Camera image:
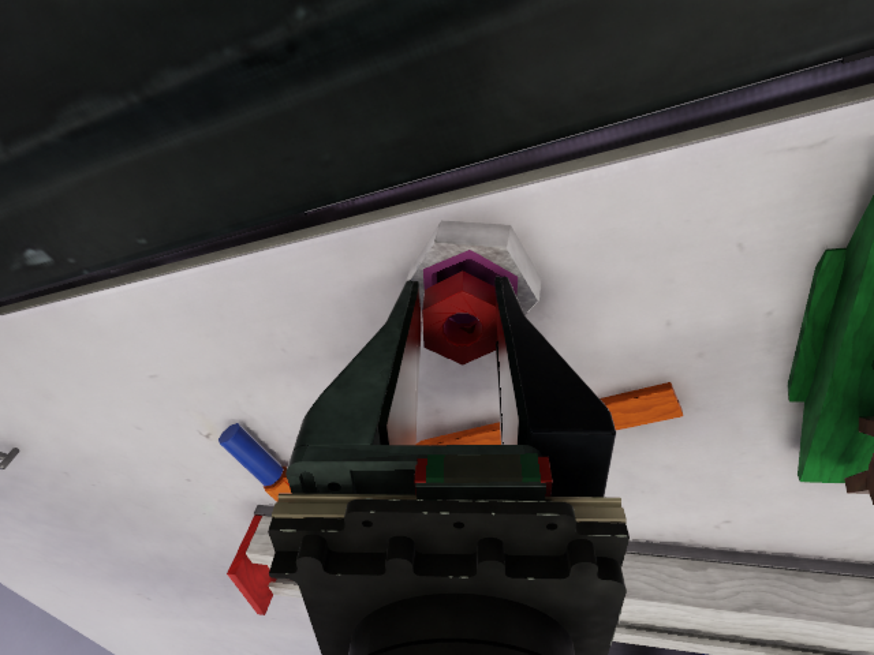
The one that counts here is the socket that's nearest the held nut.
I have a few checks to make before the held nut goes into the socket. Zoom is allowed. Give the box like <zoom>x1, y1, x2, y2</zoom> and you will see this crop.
<zoom>380, 220, 540, 380</zoom>
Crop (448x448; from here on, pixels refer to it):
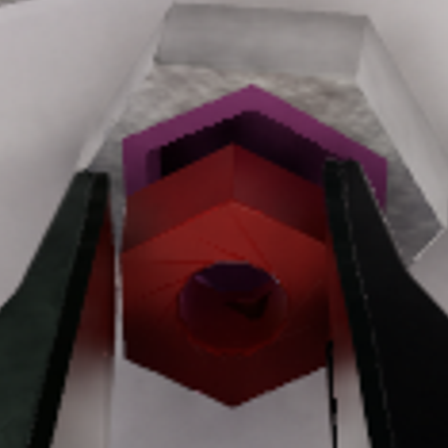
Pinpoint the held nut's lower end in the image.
(232, 248)
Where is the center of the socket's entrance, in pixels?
(252, 211)
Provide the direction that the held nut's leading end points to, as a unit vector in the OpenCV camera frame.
[0.04, -0.57, 0.82]
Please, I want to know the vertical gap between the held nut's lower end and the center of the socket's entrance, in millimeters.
5.5 mm
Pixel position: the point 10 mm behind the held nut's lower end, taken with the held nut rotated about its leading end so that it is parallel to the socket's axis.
(221, 297)
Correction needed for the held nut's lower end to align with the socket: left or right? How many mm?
Right, 1.4 mm
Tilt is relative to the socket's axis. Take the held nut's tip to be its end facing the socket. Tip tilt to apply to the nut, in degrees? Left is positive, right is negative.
-7°
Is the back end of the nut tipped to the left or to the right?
right
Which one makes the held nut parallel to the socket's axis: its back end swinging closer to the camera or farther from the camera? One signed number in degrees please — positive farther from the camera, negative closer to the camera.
8
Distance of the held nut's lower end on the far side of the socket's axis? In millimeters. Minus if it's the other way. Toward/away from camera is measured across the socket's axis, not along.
2.6
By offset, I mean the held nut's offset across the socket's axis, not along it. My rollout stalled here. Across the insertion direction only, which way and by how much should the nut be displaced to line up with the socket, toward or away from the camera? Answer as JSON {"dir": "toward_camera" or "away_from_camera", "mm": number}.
{"dir": "toward_camera", "mm": 2.6}
